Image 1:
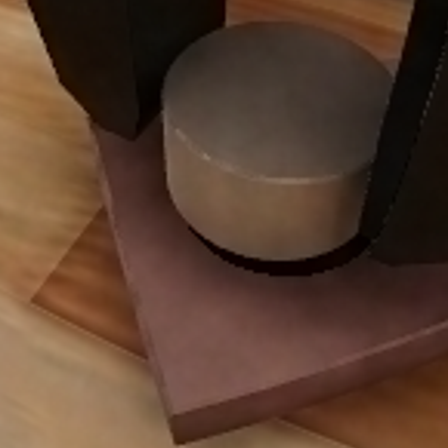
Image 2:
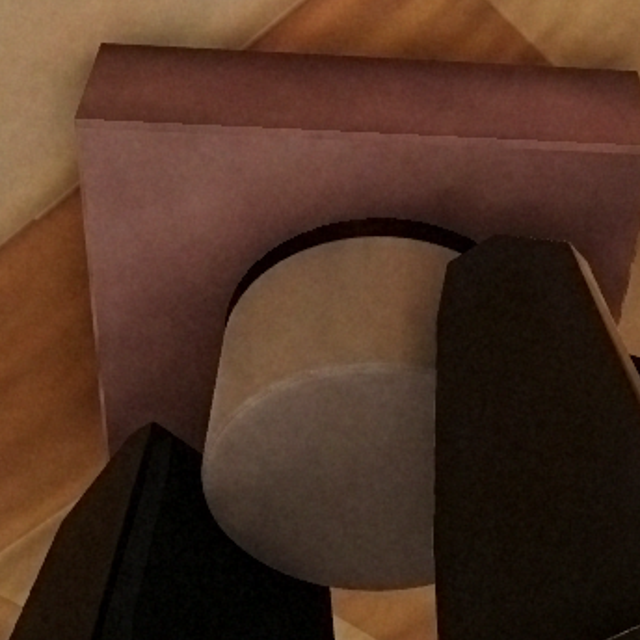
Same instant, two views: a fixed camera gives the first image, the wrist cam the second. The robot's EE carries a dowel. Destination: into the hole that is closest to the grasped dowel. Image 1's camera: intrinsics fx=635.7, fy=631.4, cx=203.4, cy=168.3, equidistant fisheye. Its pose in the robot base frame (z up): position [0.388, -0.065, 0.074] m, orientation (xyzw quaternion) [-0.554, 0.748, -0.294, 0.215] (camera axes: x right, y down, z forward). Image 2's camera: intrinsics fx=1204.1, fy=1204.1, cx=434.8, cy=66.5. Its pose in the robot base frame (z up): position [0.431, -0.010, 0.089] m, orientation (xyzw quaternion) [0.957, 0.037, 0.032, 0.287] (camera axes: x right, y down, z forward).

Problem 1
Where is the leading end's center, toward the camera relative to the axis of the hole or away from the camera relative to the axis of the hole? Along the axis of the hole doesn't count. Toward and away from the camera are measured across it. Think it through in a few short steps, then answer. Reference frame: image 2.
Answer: Image 2: leading end at (379, 350), hole at (378, 334)
Image 1: leading end at (273, 173), hole at (282, 188)
Let g be the gap along the axis, d the offset away from image 2's camera, and s the offset to the right in image 2
s ≈ 0.1 mm
In image 2 it looks 1.4 mm out along the axis: 0.72 g + 0.69 d = 1.4
In image 1 it looks -1.4 mm across the axis (right is positive): 0.85 d - 0.53 s = -1.4
Solving: g = 3.5 mm, d = -1.6 mm
So: Toward
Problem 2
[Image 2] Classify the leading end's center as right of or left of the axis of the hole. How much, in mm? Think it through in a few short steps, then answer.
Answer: Leading end at (379, 350), hole at (378, 334)
Gap along the axis ≈ 3.4 mm
Pushed straight in, it lands at (379, 322)
Its miss has a component of 0.8 px right
Scale that way ≈ 11.11 px/mm
Offset = 0.8 / 11.11 = 0.1 mm
So: 0.1 mm right
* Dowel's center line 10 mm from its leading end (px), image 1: (281, 117)
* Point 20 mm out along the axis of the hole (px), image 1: (299, 69)
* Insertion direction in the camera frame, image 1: [0.00, 0.68, 0.74]
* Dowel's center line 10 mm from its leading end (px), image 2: (377, 442)
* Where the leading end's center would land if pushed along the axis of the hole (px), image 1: (271, 191)
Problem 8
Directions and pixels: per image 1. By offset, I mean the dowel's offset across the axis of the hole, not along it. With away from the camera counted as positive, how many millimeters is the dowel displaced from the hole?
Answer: -0.8 mm
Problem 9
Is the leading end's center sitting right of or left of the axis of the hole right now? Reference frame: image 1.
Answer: Left
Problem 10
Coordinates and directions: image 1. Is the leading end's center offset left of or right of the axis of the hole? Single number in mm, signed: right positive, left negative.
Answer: -1.4
